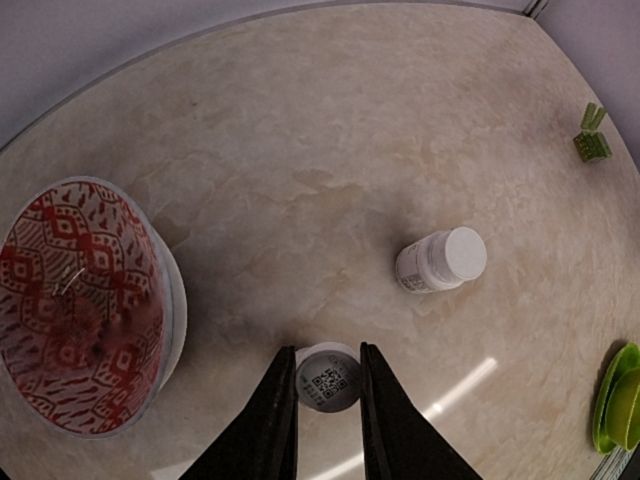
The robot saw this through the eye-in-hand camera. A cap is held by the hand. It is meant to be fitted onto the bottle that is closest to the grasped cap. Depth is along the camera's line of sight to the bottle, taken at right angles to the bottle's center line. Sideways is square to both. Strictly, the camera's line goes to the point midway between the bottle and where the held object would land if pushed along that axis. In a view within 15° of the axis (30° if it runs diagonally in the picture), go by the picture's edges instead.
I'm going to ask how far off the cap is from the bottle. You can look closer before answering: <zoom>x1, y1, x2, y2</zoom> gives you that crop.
<zoom>260, 280, 410, 430</zoom>
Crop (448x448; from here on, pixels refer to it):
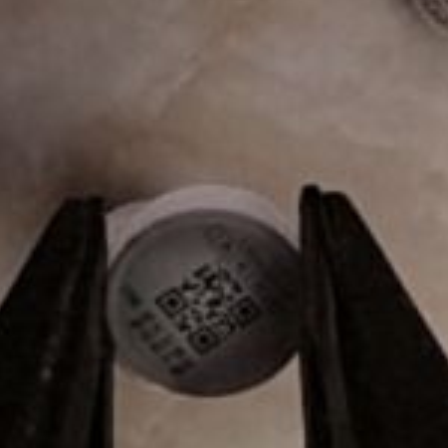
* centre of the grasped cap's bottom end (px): (209, 278)
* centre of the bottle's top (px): (180, 328)
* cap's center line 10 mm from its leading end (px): (208, 303)
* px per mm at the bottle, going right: 6.4
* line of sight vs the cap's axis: 18.1°
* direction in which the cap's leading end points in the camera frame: [0.05, 0.15, 0.99]
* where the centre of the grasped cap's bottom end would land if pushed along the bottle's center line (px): (188, 251)
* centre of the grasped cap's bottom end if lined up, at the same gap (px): (200, 367)
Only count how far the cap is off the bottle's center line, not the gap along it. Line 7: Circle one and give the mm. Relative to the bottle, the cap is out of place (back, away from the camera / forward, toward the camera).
Forward, toward the camera, 10.4 mm
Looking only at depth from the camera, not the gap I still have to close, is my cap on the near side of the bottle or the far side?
It's on the near side.
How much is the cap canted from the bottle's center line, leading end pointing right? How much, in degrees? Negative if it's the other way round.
11.6
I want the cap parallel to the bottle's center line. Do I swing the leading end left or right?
left
